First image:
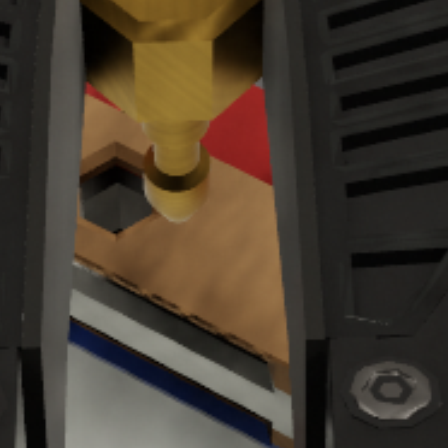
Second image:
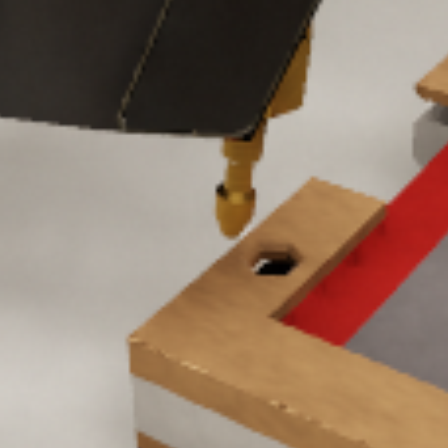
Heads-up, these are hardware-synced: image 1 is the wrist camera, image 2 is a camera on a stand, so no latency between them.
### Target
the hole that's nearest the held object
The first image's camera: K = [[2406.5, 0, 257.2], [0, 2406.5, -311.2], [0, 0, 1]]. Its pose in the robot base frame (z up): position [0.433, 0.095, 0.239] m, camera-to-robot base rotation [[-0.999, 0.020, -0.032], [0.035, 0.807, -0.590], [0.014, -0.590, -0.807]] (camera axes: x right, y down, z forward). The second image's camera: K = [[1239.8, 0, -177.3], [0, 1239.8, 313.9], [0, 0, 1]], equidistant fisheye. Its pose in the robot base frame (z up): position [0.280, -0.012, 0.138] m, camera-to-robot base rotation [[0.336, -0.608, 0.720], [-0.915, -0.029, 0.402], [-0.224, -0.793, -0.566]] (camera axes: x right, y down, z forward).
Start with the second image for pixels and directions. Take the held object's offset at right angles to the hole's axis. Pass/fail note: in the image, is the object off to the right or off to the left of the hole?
Off to the left
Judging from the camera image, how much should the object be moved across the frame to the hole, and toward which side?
6.5 mm toward the right
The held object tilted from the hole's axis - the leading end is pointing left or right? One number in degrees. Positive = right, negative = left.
-9
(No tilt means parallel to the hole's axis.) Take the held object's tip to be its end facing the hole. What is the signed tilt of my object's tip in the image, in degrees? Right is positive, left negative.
-9°
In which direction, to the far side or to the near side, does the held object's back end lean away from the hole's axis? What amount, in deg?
near side, 1°
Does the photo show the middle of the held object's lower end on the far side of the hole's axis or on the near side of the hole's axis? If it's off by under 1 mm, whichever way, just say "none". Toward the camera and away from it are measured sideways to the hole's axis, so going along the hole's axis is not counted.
near side
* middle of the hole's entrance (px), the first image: (115, 190)
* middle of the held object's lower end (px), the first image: (178, 211)
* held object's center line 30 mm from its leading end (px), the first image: (172, 7)
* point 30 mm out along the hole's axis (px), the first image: (103, 41)
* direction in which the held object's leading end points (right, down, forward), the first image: [-0.01, 0.71, 0.70]
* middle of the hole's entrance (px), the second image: (273, 258)
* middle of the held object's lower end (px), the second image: (230, 235)
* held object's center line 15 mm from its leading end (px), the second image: (242, 148)
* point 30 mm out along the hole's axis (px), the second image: (266, 85)
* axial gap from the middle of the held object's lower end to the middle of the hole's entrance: 8.2 mm
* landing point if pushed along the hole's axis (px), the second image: (232, 280)
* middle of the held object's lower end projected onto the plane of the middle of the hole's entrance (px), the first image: (179, 248)
